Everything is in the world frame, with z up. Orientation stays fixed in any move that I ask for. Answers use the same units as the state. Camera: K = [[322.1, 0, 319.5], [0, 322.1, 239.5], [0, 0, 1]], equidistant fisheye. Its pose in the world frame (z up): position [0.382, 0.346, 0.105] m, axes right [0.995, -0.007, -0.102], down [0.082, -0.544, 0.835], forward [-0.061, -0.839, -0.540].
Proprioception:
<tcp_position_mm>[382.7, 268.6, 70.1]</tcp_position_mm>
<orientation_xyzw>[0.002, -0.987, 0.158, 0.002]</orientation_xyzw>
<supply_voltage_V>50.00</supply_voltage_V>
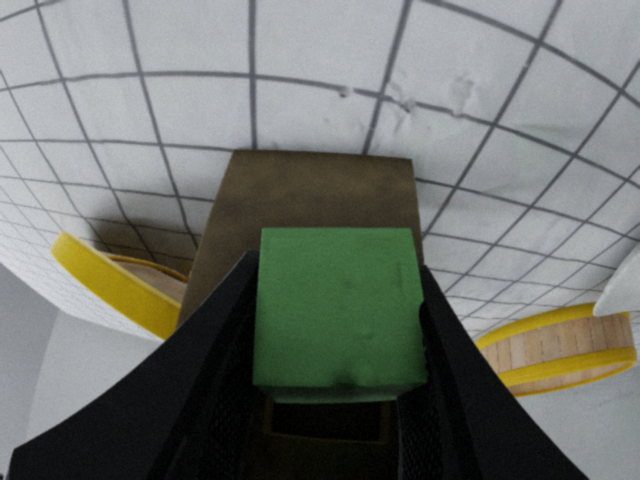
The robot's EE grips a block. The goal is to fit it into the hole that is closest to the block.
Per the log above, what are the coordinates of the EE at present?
[382.7, 268.6, 70.1]
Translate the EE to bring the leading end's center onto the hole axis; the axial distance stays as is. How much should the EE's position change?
[-0.5, 0.0, 10.4]
